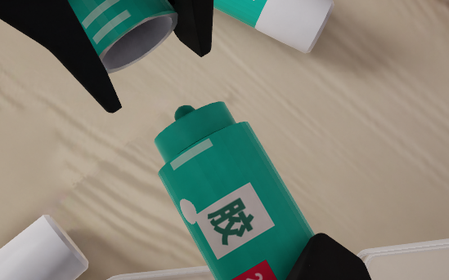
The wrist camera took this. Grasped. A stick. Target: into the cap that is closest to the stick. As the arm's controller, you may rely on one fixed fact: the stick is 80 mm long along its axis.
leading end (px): (180, 106)
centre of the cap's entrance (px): (137, 43)
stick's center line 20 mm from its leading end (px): (220, 176)
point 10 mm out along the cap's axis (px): (160, 74)
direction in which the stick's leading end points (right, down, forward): [-0.50, -0.83, 0.23]
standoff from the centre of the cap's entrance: 19.8 mm
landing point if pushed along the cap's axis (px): (135, 44)
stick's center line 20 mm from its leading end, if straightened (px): (228, 172)
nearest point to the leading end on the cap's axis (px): (182, 105)
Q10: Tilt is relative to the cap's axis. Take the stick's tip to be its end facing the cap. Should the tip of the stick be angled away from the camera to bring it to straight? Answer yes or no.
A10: no
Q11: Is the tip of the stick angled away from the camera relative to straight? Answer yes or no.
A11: yes
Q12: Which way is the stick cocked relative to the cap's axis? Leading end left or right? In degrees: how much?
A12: 6 degrees right
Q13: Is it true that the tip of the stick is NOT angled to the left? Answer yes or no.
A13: yes
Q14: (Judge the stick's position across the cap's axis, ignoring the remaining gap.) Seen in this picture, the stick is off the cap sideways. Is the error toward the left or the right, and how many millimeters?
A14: Toward the left, 0.6 mm
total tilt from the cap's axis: 6 degrees
